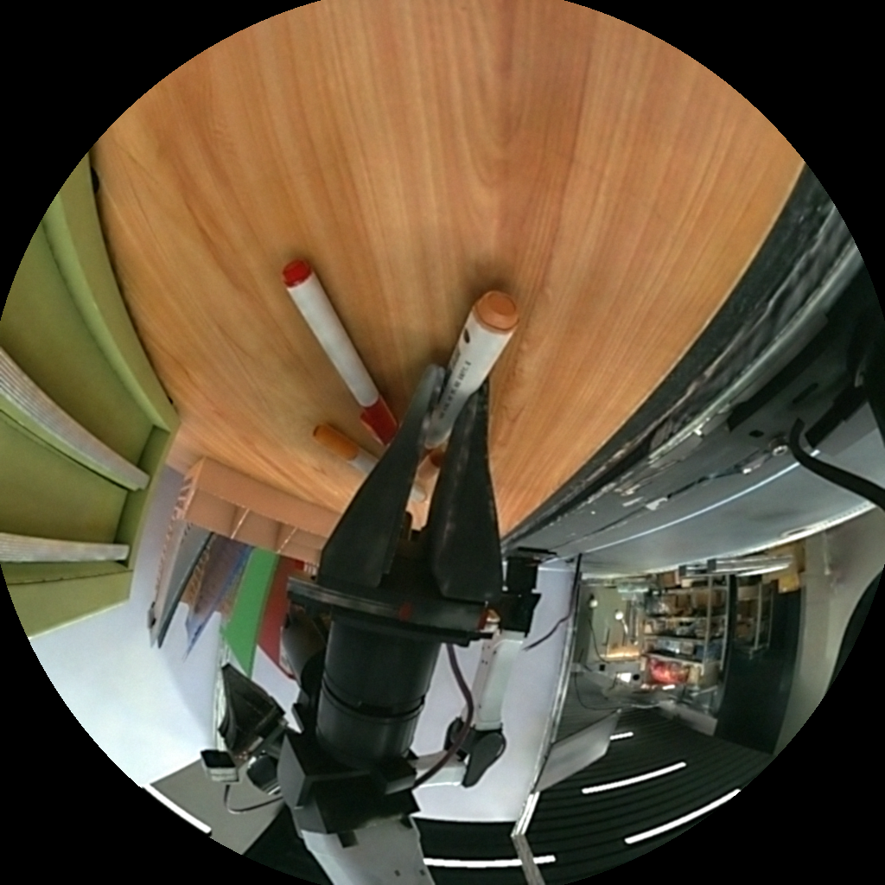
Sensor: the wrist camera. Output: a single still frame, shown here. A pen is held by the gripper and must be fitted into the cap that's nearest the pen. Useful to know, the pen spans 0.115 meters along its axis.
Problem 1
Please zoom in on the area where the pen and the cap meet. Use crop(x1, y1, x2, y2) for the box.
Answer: crop(380, 410, 480, 510)
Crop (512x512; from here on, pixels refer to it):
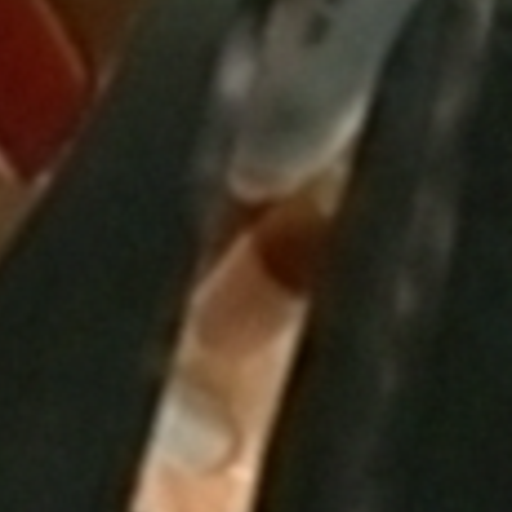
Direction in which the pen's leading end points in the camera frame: [-0.20, 0.33, 0.92]
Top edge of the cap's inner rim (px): (302, 205)
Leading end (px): (242, 196)
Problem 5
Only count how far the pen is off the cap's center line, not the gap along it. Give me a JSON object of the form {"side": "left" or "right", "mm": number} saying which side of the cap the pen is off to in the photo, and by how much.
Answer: {"side": "left", "mm": 10}
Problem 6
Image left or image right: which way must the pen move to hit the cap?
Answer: Image right
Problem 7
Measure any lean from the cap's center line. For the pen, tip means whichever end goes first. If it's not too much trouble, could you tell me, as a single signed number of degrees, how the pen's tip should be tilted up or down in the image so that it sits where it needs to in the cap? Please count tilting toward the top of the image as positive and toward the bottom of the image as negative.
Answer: -2.8°
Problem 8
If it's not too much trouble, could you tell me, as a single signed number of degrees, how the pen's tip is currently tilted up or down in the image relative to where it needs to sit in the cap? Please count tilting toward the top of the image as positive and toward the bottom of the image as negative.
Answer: +2.8°
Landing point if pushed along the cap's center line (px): (222, 220)
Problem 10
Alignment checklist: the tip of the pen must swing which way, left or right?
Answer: left
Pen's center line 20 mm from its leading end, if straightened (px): (297, 126)
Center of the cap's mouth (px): (301, 249)
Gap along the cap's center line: 8 mm
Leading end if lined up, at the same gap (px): (324, 225)
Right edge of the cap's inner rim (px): (346, 254)
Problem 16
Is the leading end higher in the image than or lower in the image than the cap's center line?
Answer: Higher
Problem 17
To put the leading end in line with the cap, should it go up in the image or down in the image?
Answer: Down
